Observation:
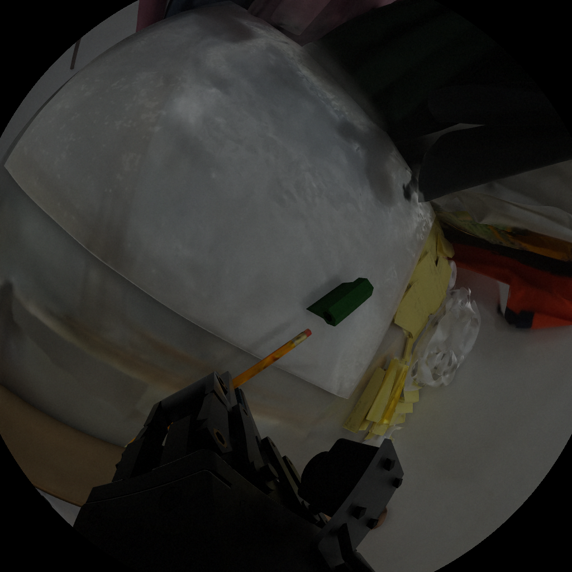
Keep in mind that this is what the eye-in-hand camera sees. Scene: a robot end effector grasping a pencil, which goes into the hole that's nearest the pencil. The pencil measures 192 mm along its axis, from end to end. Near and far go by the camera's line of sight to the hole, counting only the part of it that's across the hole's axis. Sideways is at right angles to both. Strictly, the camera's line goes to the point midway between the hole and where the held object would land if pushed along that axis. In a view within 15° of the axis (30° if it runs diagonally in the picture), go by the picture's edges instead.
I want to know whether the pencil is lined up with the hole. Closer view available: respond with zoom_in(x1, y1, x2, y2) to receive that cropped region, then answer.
zoom_in(270, 280, 370, 380)
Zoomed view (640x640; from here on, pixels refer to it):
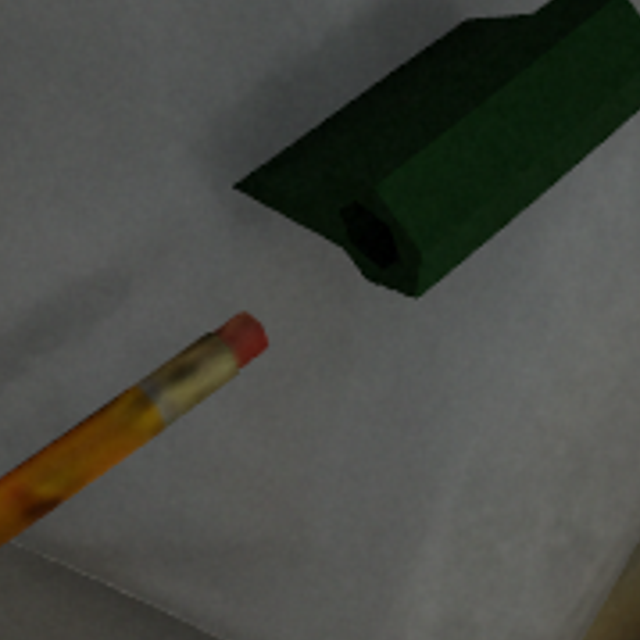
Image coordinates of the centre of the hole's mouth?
(370, 235)
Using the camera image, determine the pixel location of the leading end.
(257, 327)
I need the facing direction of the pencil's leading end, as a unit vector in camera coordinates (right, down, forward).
[0.79, -0.48, 0.39]
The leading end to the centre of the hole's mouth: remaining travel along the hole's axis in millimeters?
18.5 mm
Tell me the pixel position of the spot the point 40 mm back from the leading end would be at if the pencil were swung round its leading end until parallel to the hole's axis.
(15, 503)
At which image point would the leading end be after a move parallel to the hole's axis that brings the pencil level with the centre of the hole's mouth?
(356, 250)
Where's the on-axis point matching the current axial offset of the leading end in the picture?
(267, 314)
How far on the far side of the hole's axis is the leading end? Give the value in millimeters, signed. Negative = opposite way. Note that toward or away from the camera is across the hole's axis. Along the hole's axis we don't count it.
6.1
